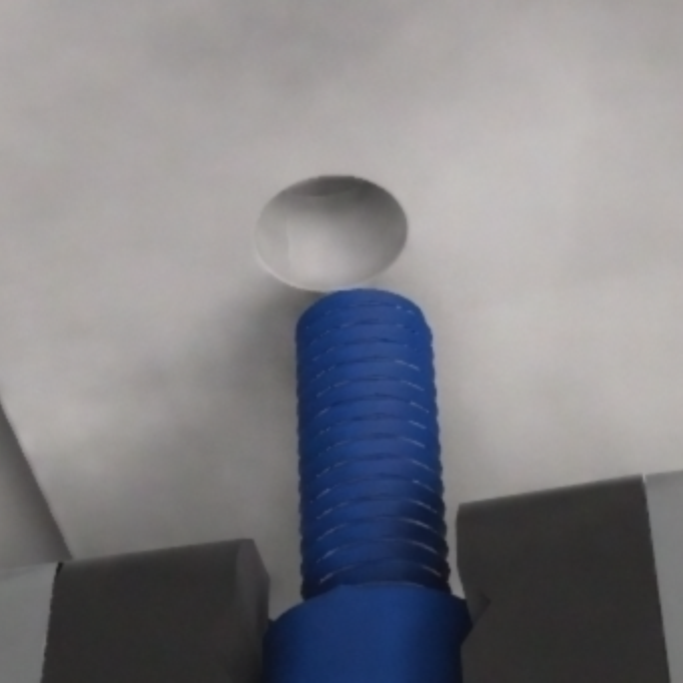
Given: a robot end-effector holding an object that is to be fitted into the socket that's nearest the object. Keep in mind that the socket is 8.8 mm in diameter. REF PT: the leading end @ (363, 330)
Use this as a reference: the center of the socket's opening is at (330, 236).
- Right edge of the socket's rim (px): (406, 227)
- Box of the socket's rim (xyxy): [255, 179, 405, 290]
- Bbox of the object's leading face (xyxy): [295, 288, 431, 369]
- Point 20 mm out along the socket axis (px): (359, 494)
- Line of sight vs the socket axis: 42°
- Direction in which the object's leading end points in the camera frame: [-0.06, -0.74, 0.67]
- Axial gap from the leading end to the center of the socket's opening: 4.6 mm
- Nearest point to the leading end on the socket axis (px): (336, 290)
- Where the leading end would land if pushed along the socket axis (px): (356, 275)

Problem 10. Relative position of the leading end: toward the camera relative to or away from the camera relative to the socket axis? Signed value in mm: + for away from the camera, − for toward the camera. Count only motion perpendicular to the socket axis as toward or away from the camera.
3.4

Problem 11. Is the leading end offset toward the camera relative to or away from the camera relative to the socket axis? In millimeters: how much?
Away, 3.4 mm

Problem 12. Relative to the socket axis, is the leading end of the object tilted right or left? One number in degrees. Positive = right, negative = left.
3

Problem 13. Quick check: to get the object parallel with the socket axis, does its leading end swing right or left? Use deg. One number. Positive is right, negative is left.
-3

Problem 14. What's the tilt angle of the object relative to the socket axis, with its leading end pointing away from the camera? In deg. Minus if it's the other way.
-9

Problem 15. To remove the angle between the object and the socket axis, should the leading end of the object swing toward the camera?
No

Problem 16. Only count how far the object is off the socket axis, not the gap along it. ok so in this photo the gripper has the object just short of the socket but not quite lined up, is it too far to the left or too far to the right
too far to the right
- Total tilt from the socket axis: 10°
